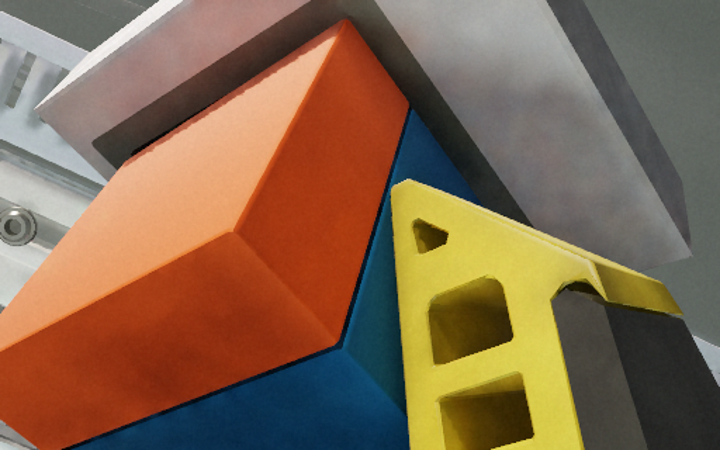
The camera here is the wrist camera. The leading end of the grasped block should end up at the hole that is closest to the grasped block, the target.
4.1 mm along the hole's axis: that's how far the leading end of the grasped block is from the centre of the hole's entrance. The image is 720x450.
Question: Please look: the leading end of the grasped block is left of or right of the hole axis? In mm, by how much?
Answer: Right, 0.2 mm
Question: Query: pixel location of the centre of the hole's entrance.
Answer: (320, 203)
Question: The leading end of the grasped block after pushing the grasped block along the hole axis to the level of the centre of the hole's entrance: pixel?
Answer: (325, 194)
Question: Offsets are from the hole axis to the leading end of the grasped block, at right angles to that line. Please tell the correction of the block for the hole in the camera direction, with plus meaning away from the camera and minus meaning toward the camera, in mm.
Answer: +2.7 mm
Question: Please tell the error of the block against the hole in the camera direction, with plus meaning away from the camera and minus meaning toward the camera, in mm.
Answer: -2.7 mm
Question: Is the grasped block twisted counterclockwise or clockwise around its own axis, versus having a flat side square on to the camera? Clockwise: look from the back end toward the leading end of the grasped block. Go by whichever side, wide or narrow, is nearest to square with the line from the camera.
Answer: Clockwise
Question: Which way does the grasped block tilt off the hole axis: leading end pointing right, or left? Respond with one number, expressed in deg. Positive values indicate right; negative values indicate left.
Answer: 0
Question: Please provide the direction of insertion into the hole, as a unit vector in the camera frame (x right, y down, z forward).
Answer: [0.22, -0.66, 0.72]
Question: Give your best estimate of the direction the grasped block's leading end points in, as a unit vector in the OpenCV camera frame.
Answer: [0.19, -0.60, 0.77]
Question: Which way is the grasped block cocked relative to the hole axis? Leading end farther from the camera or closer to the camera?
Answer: Farther
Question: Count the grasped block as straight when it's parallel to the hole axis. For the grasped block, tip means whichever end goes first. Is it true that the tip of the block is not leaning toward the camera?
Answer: Yes
